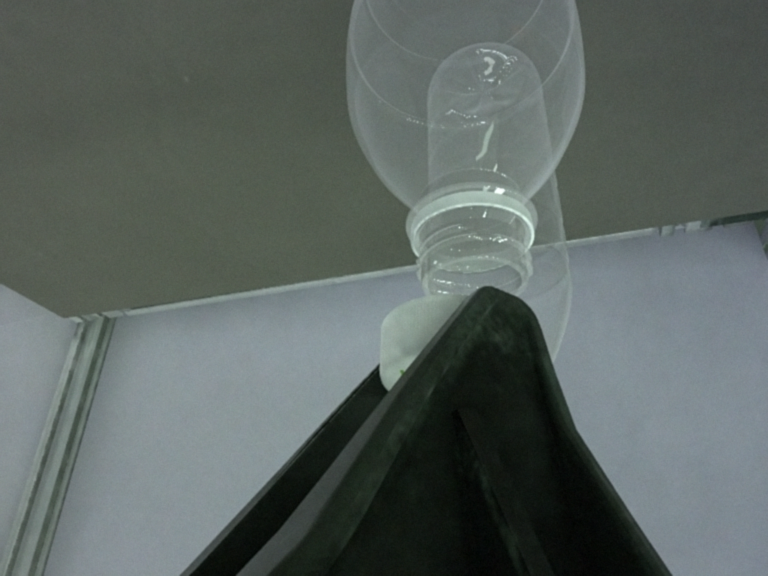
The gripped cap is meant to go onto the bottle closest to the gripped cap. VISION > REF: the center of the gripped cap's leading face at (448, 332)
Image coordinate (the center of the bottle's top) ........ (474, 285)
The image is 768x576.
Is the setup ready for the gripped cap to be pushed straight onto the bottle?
Not yet. Tilt the gripped cap's back end 7° further from the camera, pivoting on its leading end. Shift the gripped cap 6.3 mm to the right. Then guide it straight on.
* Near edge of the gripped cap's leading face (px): (445, 293)
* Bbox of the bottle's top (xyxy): [421, 256, 528, 309]
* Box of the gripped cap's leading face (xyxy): [381, 293, 517, 364]
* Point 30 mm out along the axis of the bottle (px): (481, 409)
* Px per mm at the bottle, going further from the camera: 2.1
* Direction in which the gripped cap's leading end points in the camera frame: [0.05, -0.81, 0.59]
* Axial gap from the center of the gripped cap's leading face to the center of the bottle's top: 12.2 mm
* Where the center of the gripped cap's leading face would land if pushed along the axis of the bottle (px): (447, 285)
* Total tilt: 7°
